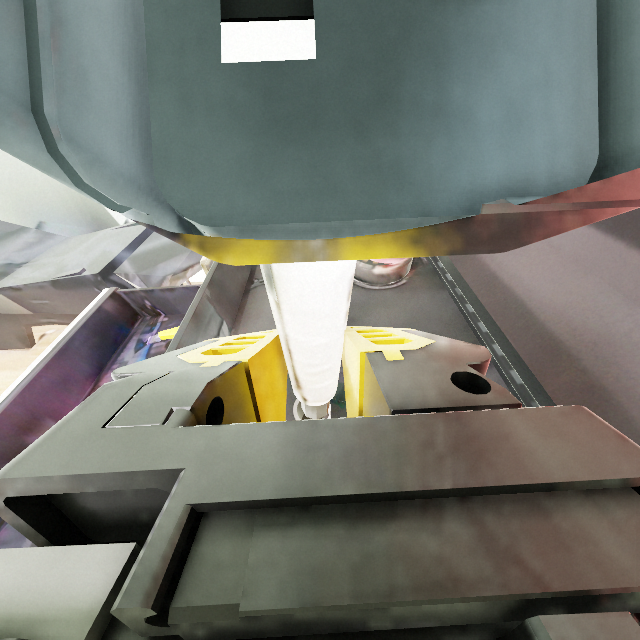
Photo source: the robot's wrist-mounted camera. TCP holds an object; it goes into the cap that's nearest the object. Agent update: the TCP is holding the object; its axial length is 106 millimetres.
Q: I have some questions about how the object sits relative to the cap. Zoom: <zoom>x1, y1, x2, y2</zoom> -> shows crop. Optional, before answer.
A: <zoom>290, 340, 400, 450</zoom>
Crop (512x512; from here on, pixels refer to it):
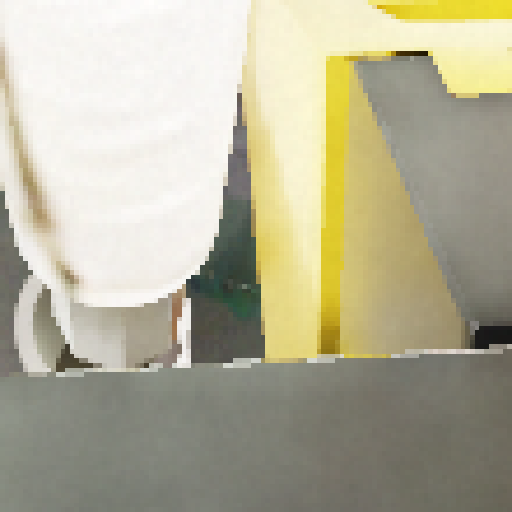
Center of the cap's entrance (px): [101, 317]
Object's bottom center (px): [119, 308]
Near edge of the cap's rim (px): [116, 389]
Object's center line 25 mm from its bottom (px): [115, 202]
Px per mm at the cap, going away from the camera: 7.4
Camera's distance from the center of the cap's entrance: 15.1 cm
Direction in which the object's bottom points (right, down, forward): [0.01, 0.75, 0.66]
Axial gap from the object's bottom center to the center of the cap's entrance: 2.1 mm
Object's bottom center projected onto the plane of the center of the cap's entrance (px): [121, 314]

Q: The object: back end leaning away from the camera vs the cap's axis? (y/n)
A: Yes

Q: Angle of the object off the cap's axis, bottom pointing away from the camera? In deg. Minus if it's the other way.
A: -5.0

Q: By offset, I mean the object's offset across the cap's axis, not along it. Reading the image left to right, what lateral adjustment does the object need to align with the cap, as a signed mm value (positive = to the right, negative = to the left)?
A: -2.6 mm

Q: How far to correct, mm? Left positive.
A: 2.6 mm

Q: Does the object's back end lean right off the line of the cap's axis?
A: Yes

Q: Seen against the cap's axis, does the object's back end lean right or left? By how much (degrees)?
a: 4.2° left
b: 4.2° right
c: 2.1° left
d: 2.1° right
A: b
